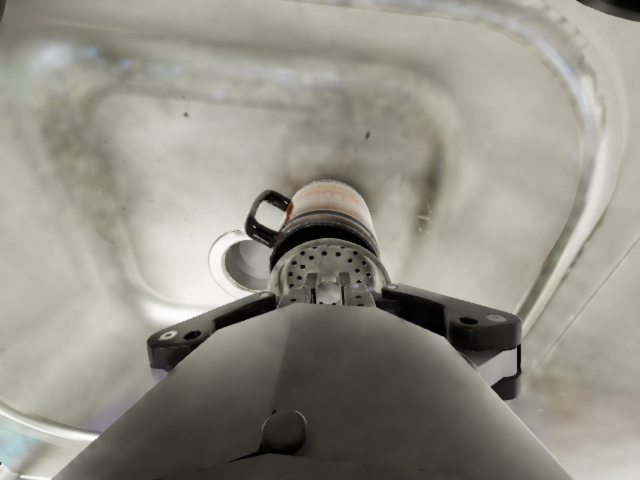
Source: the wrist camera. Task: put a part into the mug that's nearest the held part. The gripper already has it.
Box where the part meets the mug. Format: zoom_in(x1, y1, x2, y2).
zoom_in(200, 160, 410, 370)
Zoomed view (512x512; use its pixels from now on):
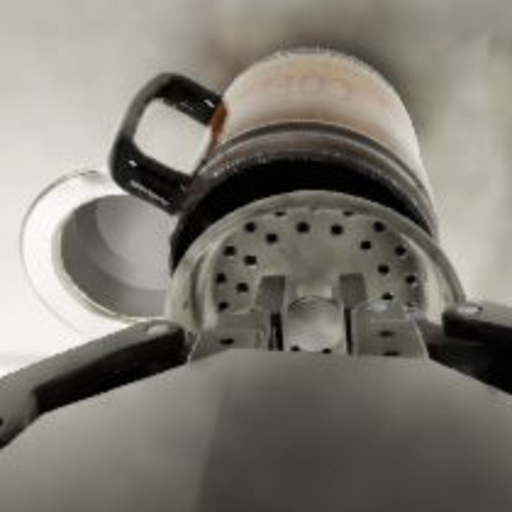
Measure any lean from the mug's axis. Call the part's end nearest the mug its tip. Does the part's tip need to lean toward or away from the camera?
It needs to lean toward the camera.
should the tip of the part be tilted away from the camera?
no
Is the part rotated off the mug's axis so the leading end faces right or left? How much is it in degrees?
0°
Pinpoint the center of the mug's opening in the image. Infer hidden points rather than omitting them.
(303,278)
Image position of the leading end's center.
(315,291)
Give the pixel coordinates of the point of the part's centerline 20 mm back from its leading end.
(314,331)
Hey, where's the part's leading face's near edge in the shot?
(319,195)
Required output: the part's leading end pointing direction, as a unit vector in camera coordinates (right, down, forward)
[0.05, -0.40, 0.92]
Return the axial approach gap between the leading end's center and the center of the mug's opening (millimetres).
6.5 mm
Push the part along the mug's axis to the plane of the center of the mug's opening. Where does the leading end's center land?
(315,278)
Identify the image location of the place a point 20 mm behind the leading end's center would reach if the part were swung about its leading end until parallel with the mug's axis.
(314,336)
